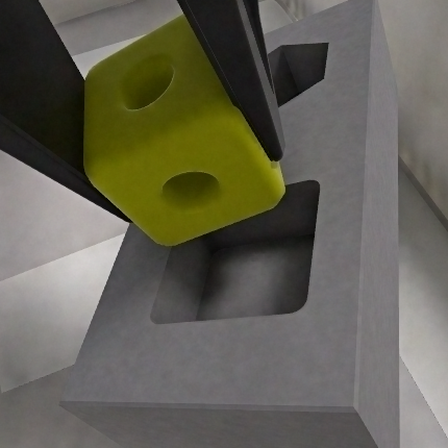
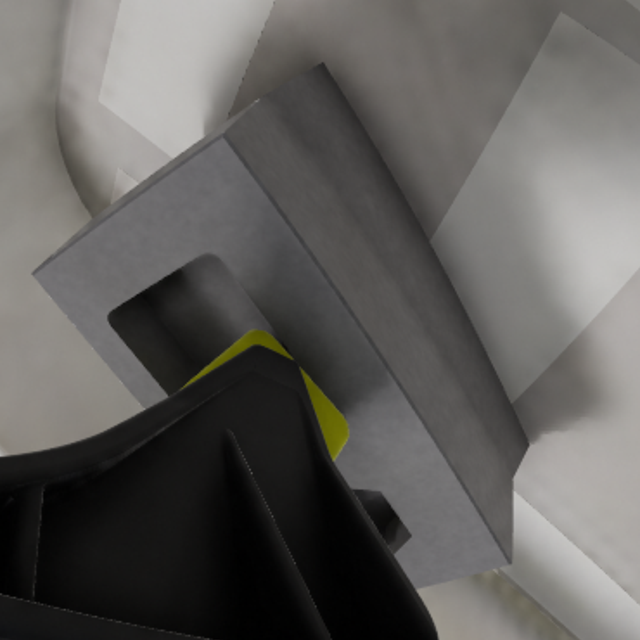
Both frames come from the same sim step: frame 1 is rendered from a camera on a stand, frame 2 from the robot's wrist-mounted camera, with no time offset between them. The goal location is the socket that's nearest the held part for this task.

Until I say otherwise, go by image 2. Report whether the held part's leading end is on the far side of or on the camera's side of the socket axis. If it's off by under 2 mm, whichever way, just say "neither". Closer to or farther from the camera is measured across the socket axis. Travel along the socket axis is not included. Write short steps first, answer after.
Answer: Image 2: leading end at (266, 409), socket at (200, 343)
Image 1: leading end at (215, 178), socket at (234, 251)
Let g be the gap along the axis, d the offset away from image 2's camera, and s the offset to the right in image 2
s ≈ 21.0 mm
In image 2 it looks 5.3 mm out along the axis: 0.62 g + 0.78 d - 0.08 s = 5.3
In image 1 it looks 5.9 mm across the axis (right is positive): 1.0 d + 0.05 s = 5.9
Solving: g = 5.2 mm, d = 4.9 mm
Final answer: far side
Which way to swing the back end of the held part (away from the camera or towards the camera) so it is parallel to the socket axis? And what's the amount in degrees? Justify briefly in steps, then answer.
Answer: Leading end at (266, 409)
10 mm back along its center line: (248, 429)
If it were straight, that would be at (255, 436)
The difference has a component of 2.2 px towards the camera
At about 3.24 px/mm, that's 2.2 / 3.24 = 0.7 mm
Its back end leans asin(0.7 / 10) = 4° that way, so its leading end points away from the camera
Final answer: away, 4°
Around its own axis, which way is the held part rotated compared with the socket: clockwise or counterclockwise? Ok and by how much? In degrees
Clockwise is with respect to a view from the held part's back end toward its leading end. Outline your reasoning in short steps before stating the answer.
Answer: Across its leading end, its midline runs from (221, 359) to (310, 459)
Matched to the socket, that would run from (232, 351) to (298, 465)
So it's rolled about 14° counterclockwise
Final answer: counterclockwise, 14°
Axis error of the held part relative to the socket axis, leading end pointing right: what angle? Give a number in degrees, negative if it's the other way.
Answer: 12
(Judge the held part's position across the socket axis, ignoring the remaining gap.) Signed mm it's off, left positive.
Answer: -21.0 mm
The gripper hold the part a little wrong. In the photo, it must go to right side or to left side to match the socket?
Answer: Left side
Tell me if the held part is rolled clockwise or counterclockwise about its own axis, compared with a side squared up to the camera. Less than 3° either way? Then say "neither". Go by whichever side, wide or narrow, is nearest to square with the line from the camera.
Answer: clockwise
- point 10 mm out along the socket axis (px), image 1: (215, 221)
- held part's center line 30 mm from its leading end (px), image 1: (152, 93)
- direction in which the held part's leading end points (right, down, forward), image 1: [0.47, 0.39, 0.79]
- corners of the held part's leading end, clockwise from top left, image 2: (183, 393), (263, 320), (357, 427), (268, 488)
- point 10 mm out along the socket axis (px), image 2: (186, 366)
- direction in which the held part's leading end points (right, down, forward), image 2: [0.49, -0.40, 0.77]
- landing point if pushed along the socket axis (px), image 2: (271, 396)
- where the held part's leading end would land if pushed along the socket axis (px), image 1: (224, 193)
